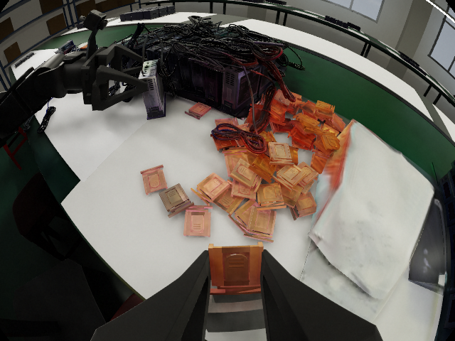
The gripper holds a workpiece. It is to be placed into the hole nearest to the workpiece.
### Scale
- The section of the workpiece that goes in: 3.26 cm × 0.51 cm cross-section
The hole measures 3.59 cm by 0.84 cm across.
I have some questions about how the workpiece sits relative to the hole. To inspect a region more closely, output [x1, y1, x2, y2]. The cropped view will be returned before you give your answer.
[180, 220, 290, 330]
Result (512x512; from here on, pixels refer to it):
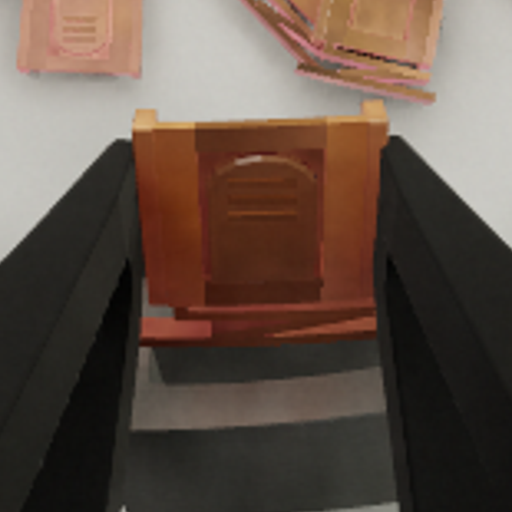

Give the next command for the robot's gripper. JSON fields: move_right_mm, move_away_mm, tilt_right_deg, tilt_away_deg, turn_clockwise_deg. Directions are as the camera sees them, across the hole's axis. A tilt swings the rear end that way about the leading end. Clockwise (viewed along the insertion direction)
{"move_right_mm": 1.7, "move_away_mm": -0.3, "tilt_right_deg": -6, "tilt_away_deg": -9, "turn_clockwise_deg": 1}

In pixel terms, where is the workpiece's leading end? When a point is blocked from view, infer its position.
(263, 335)

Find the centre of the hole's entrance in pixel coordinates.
(279, 355)

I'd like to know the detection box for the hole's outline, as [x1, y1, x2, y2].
[149, 319, 414, 385]

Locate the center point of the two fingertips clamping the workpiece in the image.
(257, 176)

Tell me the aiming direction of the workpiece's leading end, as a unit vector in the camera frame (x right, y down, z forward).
[0.03, 0.99, 0.16]

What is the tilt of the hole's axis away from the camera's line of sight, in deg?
33°

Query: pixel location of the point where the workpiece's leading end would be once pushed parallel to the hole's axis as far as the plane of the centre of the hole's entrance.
(266, 355)

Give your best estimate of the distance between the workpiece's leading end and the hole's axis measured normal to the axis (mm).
1.7 mm
